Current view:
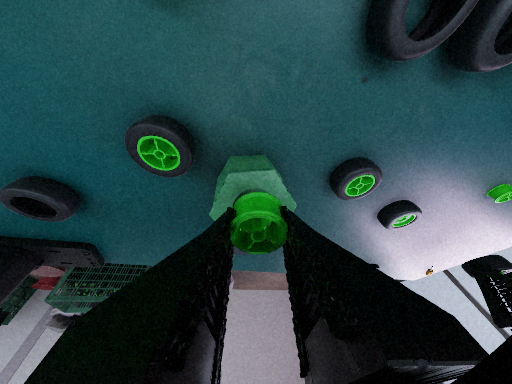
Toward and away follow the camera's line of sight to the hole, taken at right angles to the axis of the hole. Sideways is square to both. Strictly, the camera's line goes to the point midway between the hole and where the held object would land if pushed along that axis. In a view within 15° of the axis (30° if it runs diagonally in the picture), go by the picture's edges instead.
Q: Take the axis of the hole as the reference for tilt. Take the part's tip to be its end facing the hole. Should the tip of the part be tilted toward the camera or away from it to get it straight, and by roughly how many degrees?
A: Away from the camera, 15°
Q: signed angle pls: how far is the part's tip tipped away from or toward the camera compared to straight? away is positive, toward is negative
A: -15°
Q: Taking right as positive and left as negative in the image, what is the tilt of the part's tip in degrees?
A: 13°
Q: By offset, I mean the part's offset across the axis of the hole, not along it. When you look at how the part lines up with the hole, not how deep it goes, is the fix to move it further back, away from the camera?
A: Yes
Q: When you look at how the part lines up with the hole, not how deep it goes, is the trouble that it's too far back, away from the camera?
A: No
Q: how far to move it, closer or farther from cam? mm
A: farther, 4.7 mm
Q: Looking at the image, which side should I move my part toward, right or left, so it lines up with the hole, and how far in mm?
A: Left, 1.8 mm
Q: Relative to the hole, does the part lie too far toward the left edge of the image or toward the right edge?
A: It lies too far toward the right edge.
